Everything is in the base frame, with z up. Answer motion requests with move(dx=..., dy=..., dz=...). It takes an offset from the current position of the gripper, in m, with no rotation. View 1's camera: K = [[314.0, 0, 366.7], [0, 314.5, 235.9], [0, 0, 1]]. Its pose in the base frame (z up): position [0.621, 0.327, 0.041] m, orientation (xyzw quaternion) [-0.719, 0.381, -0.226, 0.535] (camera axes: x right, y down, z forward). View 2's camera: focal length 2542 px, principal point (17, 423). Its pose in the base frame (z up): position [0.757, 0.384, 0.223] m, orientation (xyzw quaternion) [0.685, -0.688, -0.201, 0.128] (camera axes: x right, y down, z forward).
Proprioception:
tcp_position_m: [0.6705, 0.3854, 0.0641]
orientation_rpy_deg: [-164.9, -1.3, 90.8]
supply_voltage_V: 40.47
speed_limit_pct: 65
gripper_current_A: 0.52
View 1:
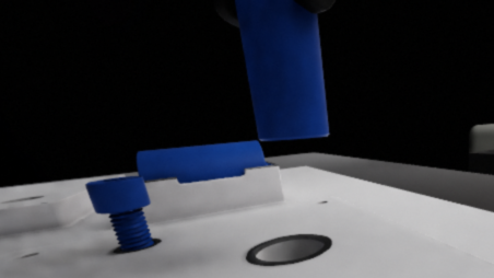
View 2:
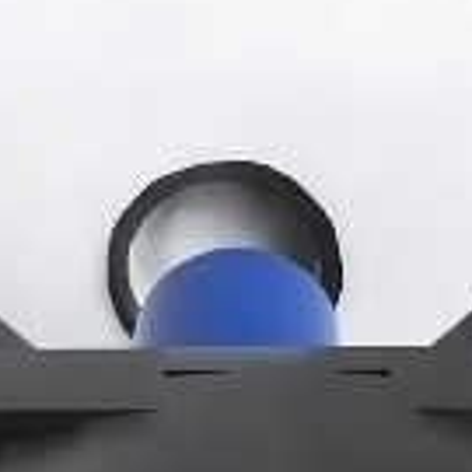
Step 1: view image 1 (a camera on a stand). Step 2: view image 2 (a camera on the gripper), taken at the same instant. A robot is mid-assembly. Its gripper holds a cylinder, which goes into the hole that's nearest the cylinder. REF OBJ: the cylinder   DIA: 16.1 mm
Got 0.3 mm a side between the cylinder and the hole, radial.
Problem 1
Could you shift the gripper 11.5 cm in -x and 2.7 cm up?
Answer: move(dx=-0.1150, dy=0.0000, dz=0.0270)
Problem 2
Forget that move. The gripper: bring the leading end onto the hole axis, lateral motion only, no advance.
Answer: move(dx=-0.0054, dy=0.0017, dz=0.0000)
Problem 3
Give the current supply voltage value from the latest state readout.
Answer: 40.47 V
